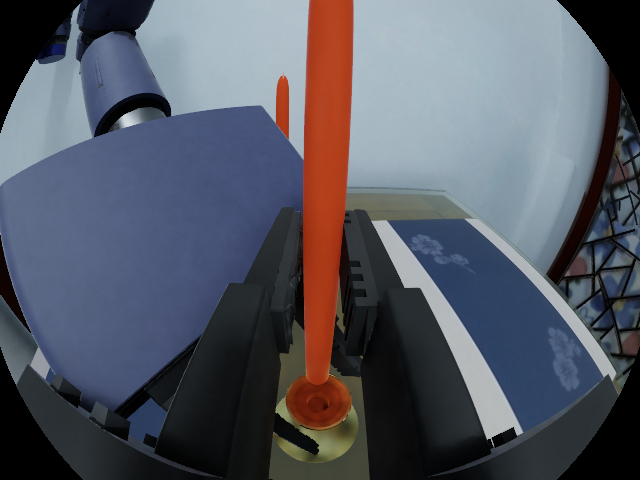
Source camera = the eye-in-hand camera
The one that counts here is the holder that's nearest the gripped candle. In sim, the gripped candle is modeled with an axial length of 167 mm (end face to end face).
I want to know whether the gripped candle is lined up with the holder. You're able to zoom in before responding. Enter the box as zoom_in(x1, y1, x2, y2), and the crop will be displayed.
zoom_in(230, 310, 390, 470)
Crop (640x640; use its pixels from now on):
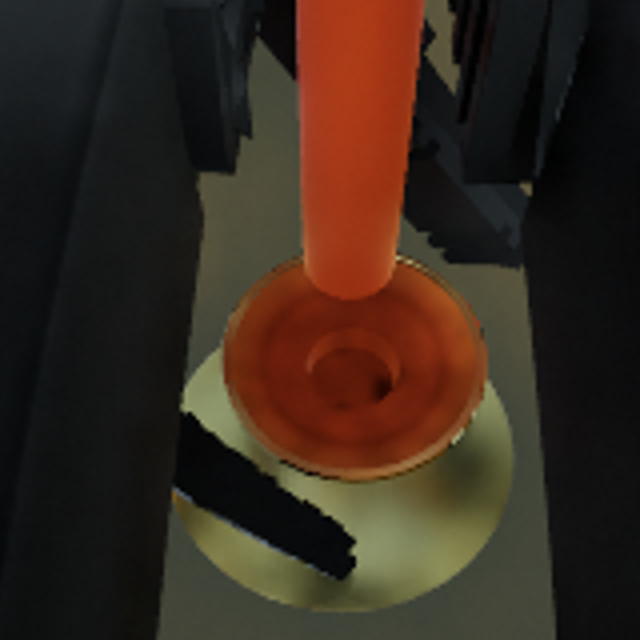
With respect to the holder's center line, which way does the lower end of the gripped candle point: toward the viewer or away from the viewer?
toward
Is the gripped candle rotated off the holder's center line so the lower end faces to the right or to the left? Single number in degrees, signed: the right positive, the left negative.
1
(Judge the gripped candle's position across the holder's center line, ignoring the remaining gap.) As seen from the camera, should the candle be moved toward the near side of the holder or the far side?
near
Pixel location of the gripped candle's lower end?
(349, 263)
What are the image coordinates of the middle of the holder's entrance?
(354, 358)
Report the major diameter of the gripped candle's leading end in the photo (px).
90
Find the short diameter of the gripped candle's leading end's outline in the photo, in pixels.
76
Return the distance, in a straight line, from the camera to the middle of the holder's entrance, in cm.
13.1 cm
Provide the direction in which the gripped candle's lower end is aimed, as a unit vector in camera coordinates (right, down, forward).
[-0.03, 0.87, 0.50]
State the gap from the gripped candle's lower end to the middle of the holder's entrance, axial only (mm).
8.4
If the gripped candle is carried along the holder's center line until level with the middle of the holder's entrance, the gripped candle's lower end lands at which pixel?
(347, 286)
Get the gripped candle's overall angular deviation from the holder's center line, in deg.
4
